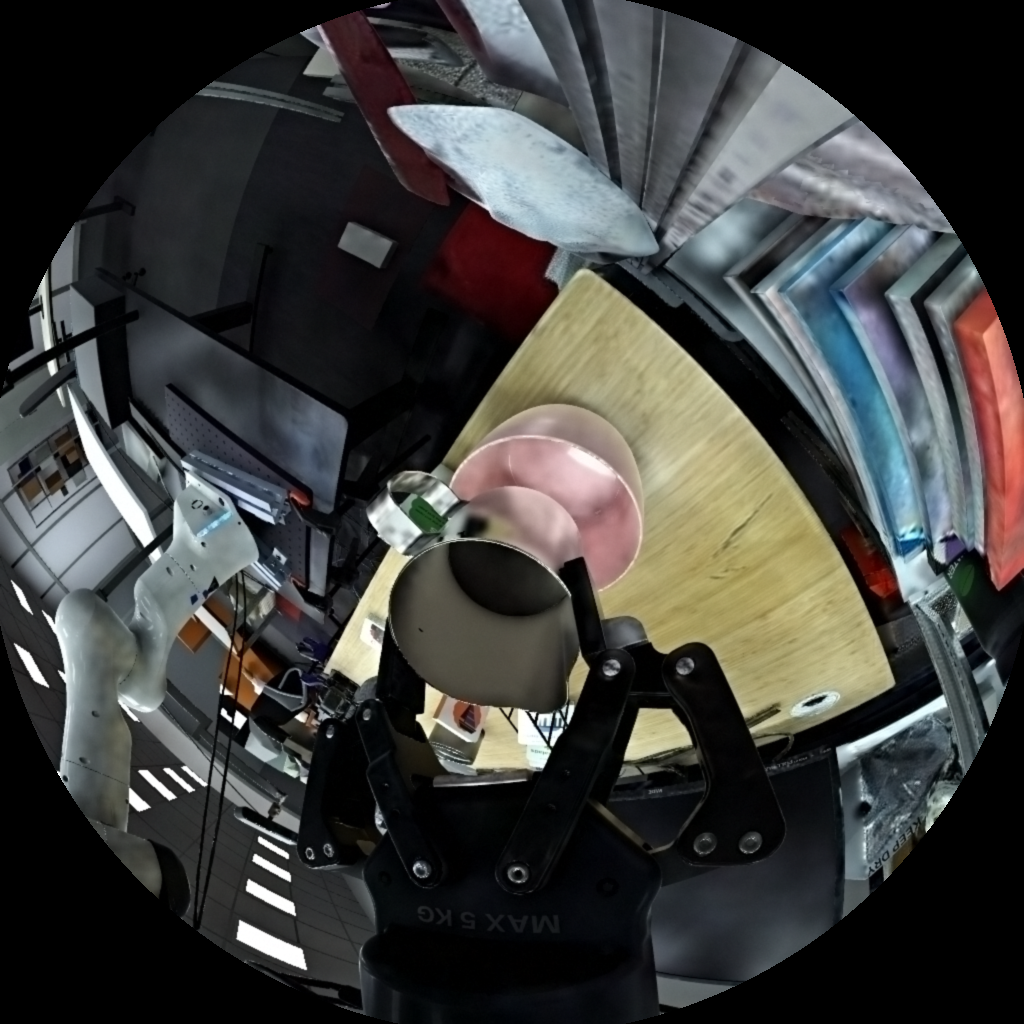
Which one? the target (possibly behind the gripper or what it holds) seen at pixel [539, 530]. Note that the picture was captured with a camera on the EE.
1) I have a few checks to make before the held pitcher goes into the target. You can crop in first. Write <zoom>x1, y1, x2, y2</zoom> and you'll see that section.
<zoom>310, 260, 780, 730</zoom>
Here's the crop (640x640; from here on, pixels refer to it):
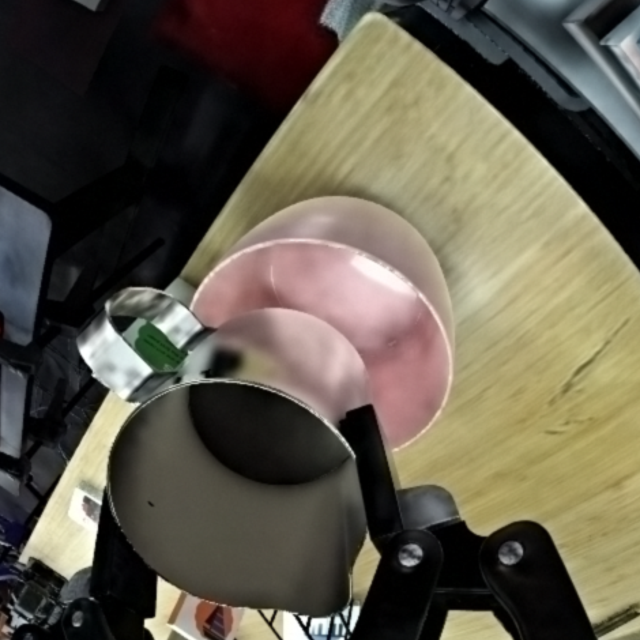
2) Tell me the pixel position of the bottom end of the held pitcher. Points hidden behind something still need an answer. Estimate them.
(276, 402)
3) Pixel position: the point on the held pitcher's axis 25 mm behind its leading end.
(267, 424)
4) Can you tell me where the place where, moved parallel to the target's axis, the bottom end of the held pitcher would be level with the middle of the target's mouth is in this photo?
(296, 359)
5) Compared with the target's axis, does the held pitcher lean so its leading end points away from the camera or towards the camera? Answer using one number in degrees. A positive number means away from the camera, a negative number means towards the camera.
+24.7
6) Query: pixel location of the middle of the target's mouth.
(312, 368)
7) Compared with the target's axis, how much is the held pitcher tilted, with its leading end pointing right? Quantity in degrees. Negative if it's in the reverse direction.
-1.1
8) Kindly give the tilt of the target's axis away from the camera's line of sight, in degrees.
40.0
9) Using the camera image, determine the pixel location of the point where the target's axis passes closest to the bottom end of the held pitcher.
(295, 411)
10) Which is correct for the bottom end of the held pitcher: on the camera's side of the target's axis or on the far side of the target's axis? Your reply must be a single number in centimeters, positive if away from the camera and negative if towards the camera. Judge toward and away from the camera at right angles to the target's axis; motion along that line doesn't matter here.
-0.1
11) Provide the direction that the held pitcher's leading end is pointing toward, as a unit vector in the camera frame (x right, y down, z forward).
[0.14, -0.21, 0.97]
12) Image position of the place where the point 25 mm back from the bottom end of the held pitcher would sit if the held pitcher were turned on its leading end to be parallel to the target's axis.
(257, 445)
